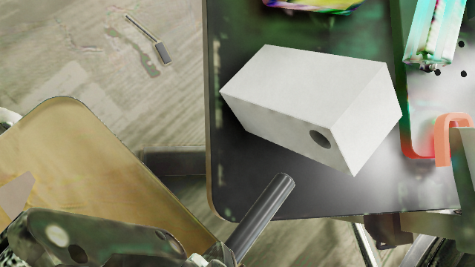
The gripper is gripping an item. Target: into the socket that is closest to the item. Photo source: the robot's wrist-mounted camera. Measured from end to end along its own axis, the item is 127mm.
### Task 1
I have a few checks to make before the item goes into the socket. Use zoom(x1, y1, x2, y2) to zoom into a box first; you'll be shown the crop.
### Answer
zoom(200, 87, 380, 267)
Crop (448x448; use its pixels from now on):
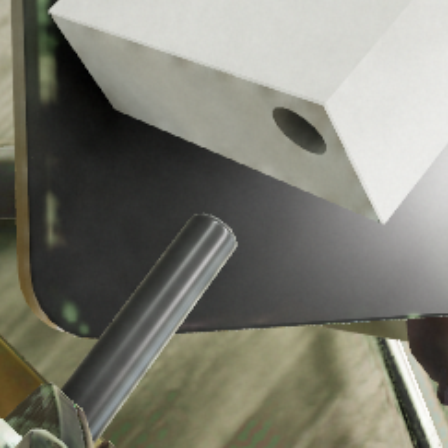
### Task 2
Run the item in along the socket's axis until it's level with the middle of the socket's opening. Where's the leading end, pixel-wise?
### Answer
(306,121)
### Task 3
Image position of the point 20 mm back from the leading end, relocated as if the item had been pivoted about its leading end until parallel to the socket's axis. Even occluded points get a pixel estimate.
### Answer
(152,303)
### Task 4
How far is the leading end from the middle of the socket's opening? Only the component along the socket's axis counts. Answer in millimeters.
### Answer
29.4 mm
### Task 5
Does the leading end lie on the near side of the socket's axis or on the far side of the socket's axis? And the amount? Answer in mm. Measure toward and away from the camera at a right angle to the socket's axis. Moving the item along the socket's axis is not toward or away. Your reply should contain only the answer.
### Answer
6.2 mm to the near side
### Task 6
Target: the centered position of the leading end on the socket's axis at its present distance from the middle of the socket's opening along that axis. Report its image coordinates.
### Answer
(212,233)
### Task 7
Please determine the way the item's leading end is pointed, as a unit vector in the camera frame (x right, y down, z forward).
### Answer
[0.59, -0.70, 0.40]
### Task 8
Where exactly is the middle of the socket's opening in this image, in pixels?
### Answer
(299,131)
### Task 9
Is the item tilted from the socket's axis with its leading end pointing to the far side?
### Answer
Yes
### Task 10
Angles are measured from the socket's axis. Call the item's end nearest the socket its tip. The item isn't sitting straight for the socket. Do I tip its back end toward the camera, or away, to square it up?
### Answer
Away
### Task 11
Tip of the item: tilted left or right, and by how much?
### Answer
Left by 3°
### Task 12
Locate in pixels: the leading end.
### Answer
(217,227)
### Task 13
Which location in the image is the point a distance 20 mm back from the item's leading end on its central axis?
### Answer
(159,305)
